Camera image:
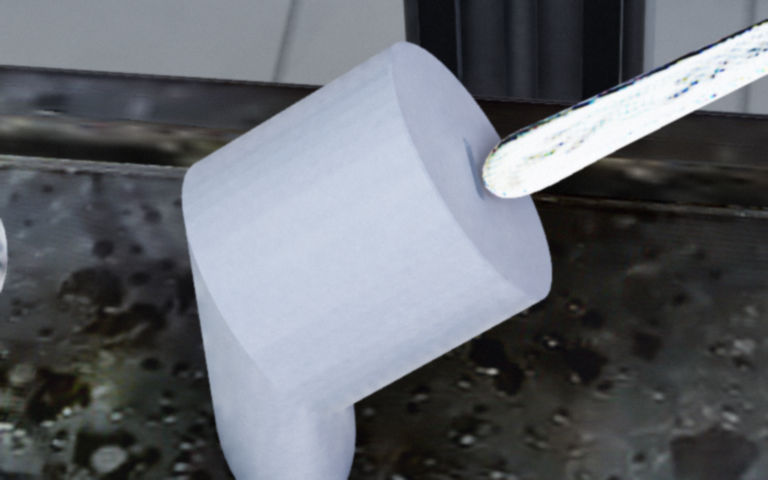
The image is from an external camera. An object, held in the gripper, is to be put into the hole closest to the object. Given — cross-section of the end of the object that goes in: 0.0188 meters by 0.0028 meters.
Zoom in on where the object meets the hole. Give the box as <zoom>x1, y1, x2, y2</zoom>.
<zoom>438, 10, 768, 340</zoom>
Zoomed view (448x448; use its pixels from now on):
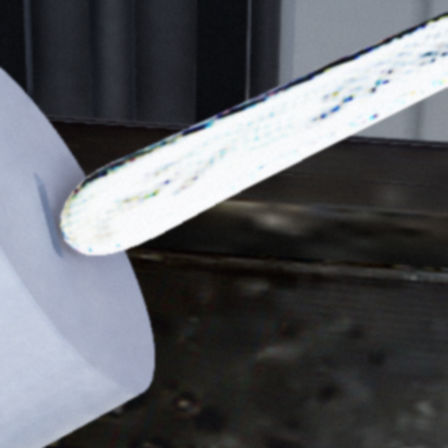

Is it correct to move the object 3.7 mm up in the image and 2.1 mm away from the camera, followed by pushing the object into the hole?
Not yet. Tilt the object's tail end 5° up in the image and 2° toward the camera, pivoting on its leading end. Then make that move, and slide it straight in.

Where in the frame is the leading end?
[61, 232]

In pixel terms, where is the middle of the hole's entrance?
[48, 215]

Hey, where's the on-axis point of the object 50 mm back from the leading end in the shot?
[323, 110]

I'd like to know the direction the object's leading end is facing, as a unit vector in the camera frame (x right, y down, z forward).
[-0.87, 0.41, 0.28]

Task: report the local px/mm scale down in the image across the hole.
5.8

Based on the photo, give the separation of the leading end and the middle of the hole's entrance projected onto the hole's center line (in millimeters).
1.2 mm

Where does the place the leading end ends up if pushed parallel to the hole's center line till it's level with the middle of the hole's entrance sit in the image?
[56, 235]

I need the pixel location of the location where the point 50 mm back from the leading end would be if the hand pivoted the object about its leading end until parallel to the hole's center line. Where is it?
[310, 90]
